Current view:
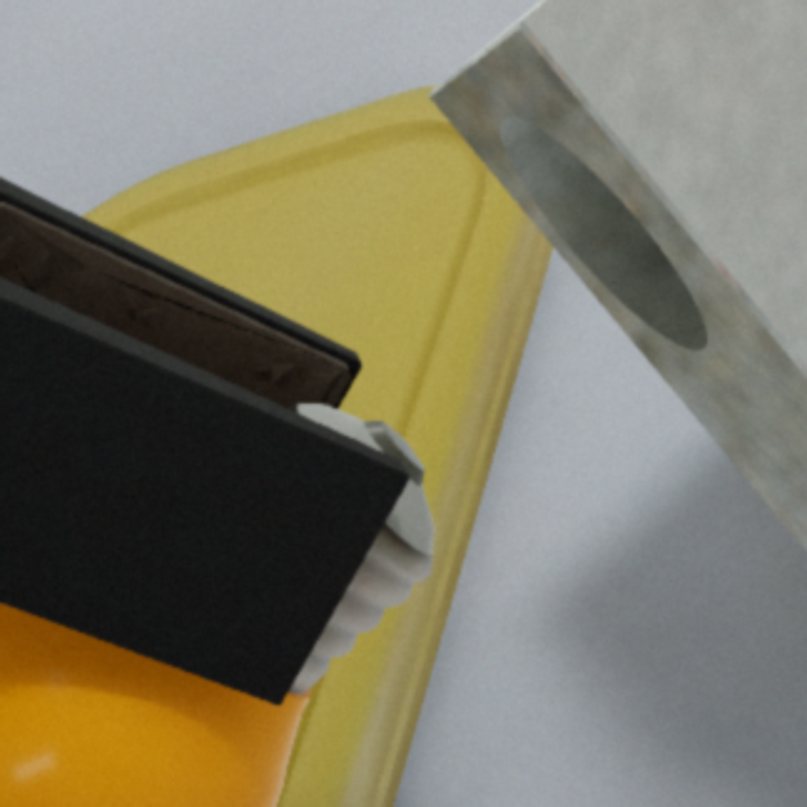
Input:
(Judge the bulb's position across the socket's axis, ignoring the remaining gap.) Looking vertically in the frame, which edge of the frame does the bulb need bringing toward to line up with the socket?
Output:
The top edge
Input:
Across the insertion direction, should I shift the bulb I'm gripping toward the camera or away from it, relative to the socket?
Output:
I should shift it away from the camera.
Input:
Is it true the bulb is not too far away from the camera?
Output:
Yes
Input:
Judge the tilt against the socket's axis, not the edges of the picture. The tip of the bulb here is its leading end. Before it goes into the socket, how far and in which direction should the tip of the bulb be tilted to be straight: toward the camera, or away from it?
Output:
13° away from the camera
